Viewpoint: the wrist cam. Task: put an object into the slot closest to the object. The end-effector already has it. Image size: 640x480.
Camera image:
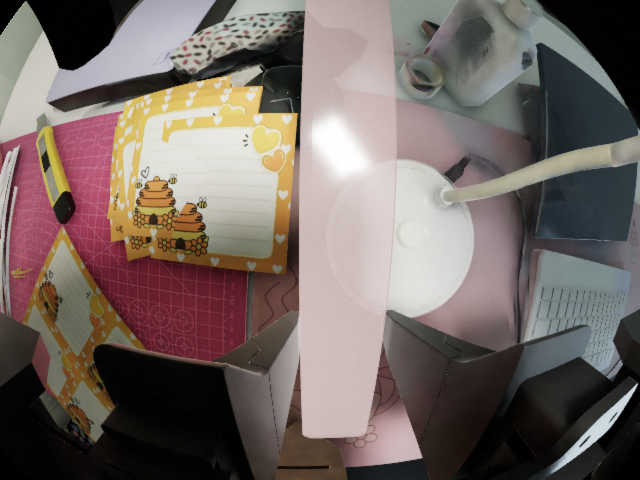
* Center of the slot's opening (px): (299, 467)
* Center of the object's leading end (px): (334, 436)
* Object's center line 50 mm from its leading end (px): (339, 372)
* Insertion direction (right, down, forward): [-0.01, 1.00, -0.01]
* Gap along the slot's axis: 0.026 m
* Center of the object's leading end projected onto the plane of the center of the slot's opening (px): (332, 465)
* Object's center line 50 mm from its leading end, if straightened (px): (337, 361)
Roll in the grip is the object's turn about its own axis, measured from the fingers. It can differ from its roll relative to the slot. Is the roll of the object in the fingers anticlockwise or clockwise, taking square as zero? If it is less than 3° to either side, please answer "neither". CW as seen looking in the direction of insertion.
neither
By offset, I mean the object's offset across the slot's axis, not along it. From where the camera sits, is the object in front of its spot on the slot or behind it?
behind
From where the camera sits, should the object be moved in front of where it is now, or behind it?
in front
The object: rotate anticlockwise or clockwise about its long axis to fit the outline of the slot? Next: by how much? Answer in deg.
Anticlockwise, 2°
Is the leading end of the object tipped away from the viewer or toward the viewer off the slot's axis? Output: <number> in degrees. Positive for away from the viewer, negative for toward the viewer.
+12
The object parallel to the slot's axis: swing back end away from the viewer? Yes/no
Yes
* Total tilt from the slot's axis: 12°
